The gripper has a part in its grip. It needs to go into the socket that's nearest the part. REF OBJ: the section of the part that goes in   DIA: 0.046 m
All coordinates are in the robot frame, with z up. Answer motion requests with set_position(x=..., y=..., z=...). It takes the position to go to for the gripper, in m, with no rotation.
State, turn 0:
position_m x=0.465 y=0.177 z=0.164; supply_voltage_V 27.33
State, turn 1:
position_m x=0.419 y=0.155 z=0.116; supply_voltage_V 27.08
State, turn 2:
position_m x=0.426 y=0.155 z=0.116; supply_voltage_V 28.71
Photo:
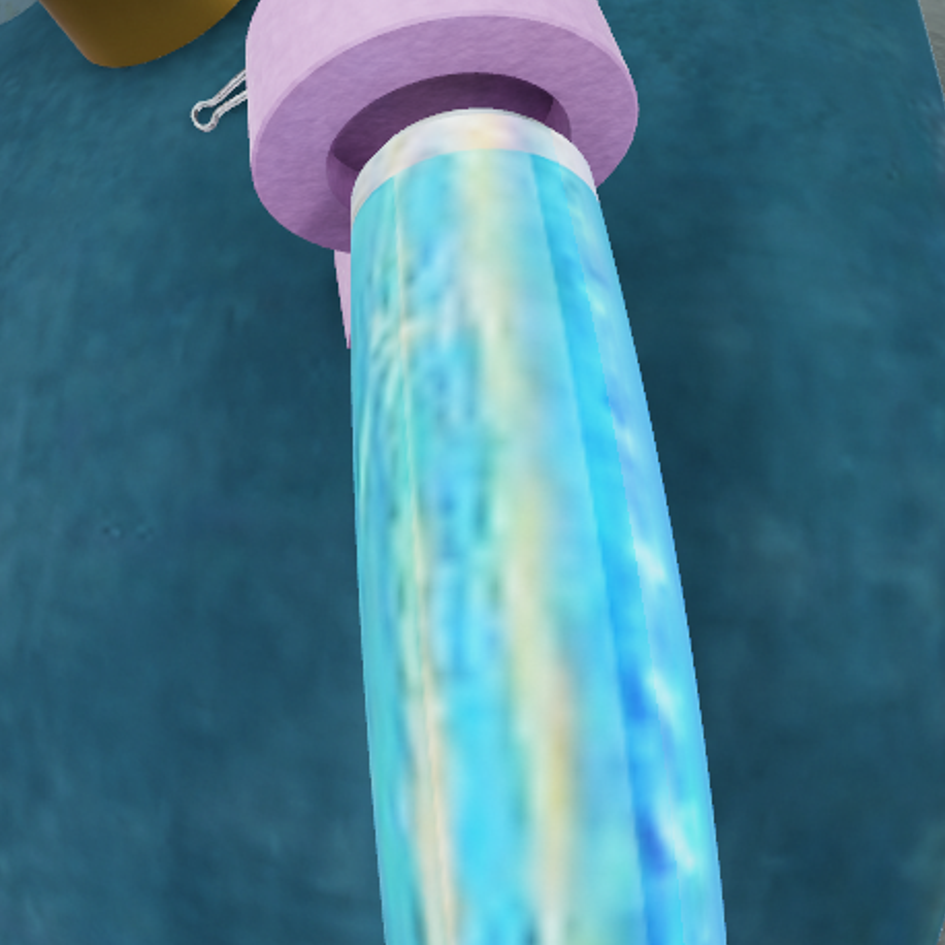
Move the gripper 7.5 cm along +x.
set_position(x=0.501, y=0.155, z=0.116)
